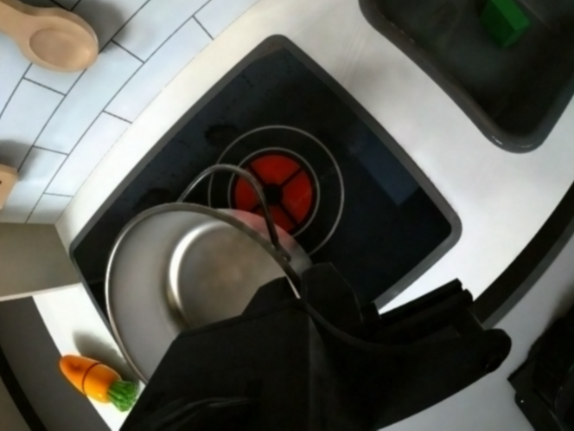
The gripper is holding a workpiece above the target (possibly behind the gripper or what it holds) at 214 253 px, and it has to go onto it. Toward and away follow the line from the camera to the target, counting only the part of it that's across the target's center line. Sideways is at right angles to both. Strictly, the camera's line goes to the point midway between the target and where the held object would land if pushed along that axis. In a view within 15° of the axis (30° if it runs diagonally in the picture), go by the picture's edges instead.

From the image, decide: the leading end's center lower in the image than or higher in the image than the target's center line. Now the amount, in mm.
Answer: Lower, 32.1 mm
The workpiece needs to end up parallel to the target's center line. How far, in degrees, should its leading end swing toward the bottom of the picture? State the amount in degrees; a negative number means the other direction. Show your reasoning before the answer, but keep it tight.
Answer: Leading end at [238, 297]
30 mm back along its center line: [213, 315]
If it were straight, that would be at [217, 311]
The difference has a component of 2.5 px toward the bottom of the picture
At about 1.89 px/mm, that's 2.5 / 1.89 = 1.3 mm
Its tail end leans asin(1.3 / 30) = 2° that way, so its leading end points toward the top of the picture
Answer: 2
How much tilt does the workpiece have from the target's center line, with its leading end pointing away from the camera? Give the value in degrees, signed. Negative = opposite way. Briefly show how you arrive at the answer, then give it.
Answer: If it were straight, the workpiece would be seen about 26° from end-on
It's seen about 34° from end-on
Its tail end leans 34 - 26 = 8° further from the camera, so its leading end points nearer to the camera
Answer: -8
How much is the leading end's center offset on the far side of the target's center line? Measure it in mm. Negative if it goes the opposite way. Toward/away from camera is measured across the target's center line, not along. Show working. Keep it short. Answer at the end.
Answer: Leading end at [238, 297], target at [214, 253]
Gap along the axis ≈ 18.3 mm
Pushed straight on, it lands at [248, 290]
Its miss has a component of 14.2 px nearer to the camera
Scale that way ≈ 1.34 px/mm
Offset = 14.2 / 1.34 = 10.6 mm
Answer: -10.6
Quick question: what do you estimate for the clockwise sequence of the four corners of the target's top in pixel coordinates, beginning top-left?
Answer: [276, 40], [455, 229], [173, 414], [71, 252]
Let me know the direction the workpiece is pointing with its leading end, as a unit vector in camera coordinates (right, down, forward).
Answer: [0.38, 0.00, 0.92]
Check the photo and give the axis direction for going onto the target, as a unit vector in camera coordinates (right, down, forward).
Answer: [0.30, 0.10, 0.95]
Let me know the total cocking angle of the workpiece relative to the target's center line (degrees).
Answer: 7°
